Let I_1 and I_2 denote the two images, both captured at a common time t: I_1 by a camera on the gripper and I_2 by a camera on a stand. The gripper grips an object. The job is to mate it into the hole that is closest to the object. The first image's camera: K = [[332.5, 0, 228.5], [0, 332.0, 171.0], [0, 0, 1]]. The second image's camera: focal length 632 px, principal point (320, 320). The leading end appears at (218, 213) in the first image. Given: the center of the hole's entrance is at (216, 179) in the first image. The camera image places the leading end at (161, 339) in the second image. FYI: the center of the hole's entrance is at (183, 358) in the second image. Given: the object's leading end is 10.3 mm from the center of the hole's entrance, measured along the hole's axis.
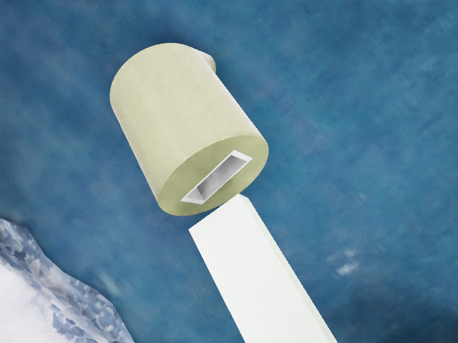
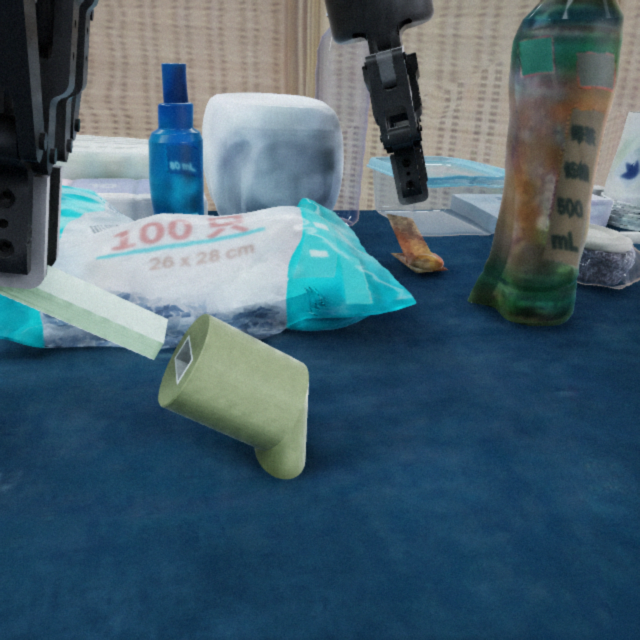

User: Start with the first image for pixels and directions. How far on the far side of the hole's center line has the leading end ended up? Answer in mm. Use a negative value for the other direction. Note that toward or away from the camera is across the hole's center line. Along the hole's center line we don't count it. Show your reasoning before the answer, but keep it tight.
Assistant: The first image: leading end at (218, 213), hole at (216, 179)
The second image: leading end at (161, 339), hole at (183, 358)
Let g be the gap along the axis, d the offset away from the first image's camera, and s the offset to the right in the first image
s ≈ -4.9 mm
In the first image it looks 9.2 mm out along the axis: 0.89 g + 0.46 d + 0.01 s = 9.2
In the second image it looks -3.2 mm across the axis (down is positive): 0.7 d + 0.71 s = -3.2
Solving: g = 10.2 mm, d = 0.4 mm
=> 0.4
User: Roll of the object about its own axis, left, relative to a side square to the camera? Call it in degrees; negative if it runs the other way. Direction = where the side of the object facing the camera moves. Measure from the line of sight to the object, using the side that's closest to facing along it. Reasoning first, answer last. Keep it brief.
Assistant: Across its leading end, its midline runs from (195, 230) to (243, 195)
Square to the camera, that would run from (191, 229) to (245, 198)
So it's rolled about 18° left
=> 18
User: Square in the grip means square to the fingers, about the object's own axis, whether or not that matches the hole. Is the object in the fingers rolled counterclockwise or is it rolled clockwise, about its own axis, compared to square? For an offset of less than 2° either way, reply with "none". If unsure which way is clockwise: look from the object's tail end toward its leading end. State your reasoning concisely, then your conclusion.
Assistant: Across its leading end, its midline runs from (195, 230) to (243, 195)
Square in the fingers, that would run from (197, 230) to (241, 195)
So it's rolled about 9° clockwise
=> Clockwise
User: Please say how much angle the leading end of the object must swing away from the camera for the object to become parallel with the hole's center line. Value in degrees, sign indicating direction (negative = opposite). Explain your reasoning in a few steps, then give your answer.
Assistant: If it were straight, the object would be seen about 68° from end-on
It's seen about 71° from end-on
Its tail end leans 71 - 68 = 3° farther from the camera, so its leading end points closer to the camera
=> 3
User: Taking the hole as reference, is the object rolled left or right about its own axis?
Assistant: Right
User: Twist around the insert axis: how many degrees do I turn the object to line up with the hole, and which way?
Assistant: 9°, counterclockwise
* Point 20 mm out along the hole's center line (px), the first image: (248, 231)
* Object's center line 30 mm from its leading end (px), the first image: (271, 306)
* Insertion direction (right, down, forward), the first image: [-0.48, -0.74, 0.46]
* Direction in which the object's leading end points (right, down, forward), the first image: [-0.48, -0.78, 0.41]
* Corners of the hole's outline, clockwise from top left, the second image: (188, 338), (191, 359), (177, 381), (175, 358)
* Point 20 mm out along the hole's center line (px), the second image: (135, 336)
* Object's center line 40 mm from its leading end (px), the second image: (58, 293)
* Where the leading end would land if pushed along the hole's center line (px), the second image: (184, 350)
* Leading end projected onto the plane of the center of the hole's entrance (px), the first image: (203, 187)
